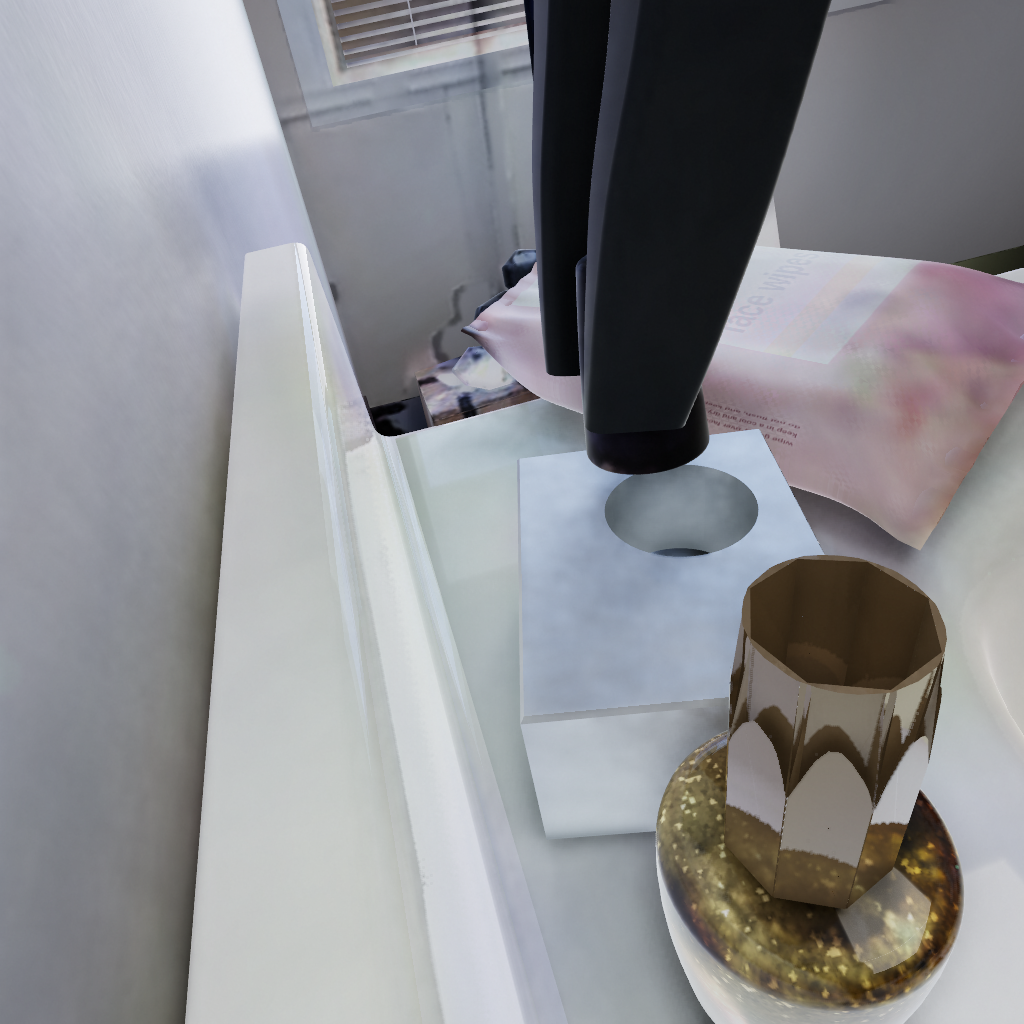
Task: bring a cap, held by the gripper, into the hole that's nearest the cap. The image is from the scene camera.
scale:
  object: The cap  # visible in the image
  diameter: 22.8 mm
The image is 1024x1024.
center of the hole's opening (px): [679, 507]
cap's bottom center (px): [647, 446]
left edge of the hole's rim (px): [604, 509]
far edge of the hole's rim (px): [677, 464]
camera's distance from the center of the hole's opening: 13.7 cm
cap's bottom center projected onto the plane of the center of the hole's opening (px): [648, 477]

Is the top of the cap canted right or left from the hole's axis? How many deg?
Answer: 4.0 degrees left

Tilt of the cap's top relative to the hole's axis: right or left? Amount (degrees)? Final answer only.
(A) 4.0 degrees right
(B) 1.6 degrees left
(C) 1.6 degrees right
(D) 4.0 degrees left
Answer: D

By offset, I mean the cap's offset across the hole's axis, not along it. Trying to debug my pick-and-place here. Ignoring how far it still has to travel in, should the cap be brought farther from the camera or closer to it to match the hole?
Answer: Closer

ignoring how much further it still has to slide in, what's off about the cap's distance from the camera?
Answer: it's too far

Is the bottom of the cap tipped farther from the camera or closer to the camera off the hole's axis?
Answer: closer

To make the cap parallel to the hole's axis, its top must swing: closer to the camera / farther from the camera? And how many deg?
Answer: 6.1 degrees closer
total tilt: 7.3 degrees
